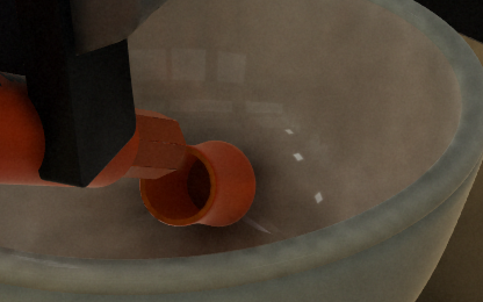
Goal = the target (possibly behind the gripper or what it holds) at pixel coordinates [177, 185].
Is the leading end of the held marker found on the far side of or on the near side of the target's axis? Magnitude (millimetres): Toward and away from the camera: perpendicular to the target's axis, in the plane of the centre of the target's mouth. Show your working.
Leading end at (155, 145), target at (177, 185)
Gap along the axis ≈ 20.0 mm
Pushed straight in, it lands at (188, 146)
Its miss has a component of 11.2 px to the near side
Scale that way ≈ 4.44 px/mm
Offset = 11.2 / 4.44 = 2.5 mm
Answer: near side, 2.5 mm
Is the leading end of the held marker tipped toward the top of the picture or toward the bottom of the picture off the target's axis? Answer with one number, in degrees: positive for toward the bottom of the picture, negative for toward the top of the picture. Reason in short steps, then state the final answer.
Leading end at (155, 145)
50 mm back along its center line: (32, 131)
If it were straight, that would be at (49, 141)
The difference has a component of 10.5 px toward the top of the picture
At about 5.98 px/mm, that's 10.5 / 5.98 = 1.8 mm
Its back end leans asin(1.8 / 50) = 2° that way, so its leading end points toward the bottom of the picture
Answer: 2
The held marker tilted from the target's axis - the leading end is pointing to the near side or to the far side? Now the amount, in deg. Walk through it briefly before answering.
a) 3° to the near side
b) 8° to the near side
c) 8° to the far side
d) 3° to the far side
If it were straight, the held marker would be seen about 21° from end-on
It's seen about 24° from end-on
Its back end leans 24 - 21 = 3° to the far side, so its leading end points to the near side
Answer: a
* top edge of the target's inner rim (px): (177, 149)
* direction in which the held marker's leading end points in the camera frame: [0.29, -0.02, 0.96]
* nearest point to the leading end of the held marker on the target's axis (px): (143, 186)
